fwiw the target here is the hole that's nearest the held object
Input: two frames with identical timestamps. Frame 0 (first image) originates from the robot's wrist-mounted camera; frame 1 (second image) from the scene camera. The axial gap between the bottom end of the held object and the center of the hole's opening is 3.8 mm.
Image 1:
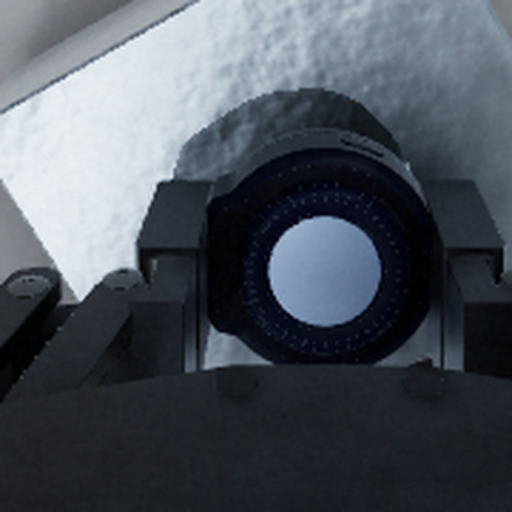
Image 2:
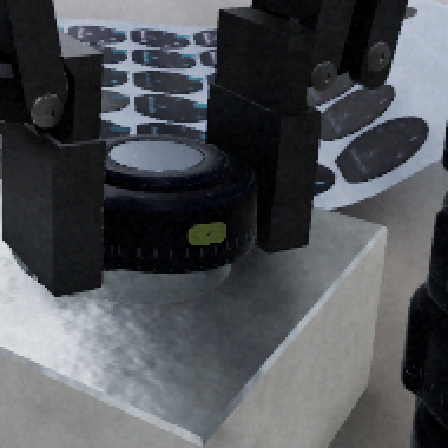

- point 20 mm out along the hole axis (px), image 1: [295, 268]
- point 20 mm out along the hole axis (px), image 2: [127, 126]
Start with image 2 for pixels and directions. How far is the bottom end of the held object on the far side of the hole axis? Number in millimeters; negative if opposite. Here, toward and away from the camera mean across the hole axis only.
-1.0
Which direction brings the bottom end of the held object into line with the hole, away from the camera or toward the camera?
away
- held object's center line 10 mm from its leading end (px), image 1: [316, 264]
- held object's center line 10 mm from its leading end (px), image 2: [150, 169]
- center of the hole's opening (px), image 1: [291, 201]
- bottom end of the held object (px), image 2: [149, 233]
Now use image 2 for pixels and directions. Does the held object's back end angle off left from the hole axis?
yes
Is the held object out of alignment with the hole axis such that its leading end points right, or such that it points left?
right
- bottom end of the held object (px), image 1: [315, 235]
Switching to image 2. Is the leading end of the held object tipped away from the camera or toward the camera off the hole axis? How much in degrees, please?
2° toward
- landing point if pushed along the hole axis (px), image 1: [313, 223]
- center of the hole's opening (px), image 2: [120, 250]
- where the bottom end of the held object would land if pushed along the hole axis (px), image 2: [148, 256]
